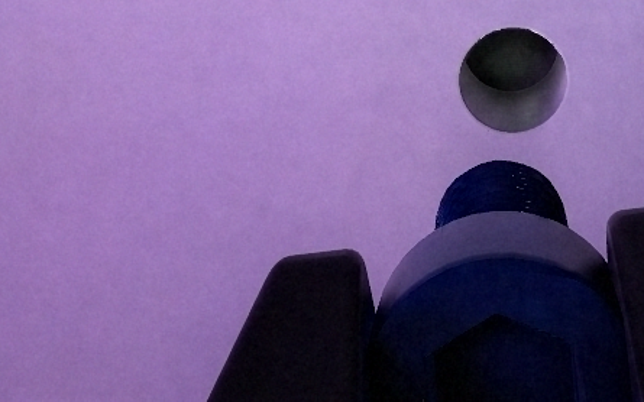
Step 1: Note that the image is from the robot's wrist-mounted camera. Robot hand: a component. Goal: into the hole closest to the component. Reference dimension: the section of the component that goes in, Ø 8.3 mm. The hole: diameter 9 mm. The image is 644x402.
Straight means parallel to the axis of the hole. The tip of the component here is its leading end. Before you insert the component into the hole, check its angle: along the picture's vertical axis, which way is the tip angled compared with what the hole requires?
Down
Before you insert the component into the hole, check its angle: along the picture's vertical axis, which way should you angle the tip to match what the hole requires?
Up
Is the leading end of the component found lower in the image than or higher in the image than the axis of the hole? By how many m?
lower, 0.0008 m
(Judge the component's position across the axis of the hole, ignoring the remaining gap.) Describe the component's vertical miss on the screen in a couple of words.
Too far down
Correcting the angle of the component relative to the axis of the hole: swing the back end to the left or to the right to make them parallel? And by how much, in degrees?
right, 1°
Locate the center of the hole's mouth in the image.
[513, 80]
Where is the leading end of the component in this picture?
[501, 221]
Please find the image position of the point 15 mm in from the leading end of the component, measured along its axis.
[499, 295]
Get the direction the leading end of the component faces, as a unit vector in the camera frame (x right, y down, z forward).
[-0.04, -0.08, 1.00]
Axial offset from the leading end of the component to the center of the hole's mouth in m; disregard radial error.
Unclear from nearly end-on: about 0.0270 to 0.0410 m. A look from the side would settle it.
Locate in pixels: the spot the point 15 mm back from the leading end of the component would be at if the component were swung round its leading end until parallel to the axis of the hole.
[504, 314]
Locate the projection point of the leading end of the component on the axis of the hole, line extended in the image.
[523, 209]
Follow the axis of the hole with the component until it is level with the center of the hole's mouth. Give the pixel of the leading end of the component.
[496, 89]
